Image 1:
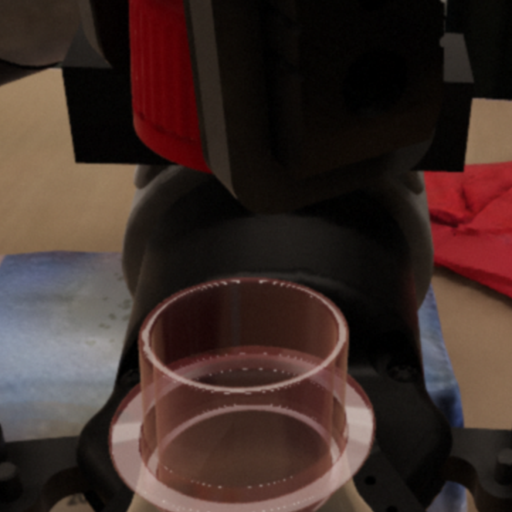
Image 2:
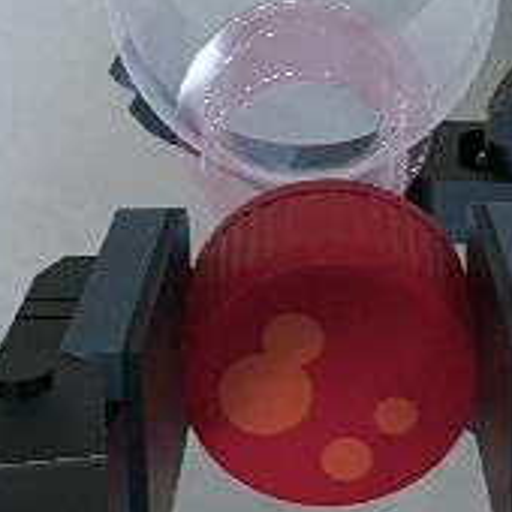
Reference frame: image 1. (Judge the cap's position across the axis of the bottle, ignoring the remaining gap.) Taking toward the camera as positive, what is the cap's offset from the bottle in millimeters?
-3.5 mm
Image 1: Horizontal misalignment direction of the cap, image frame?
right
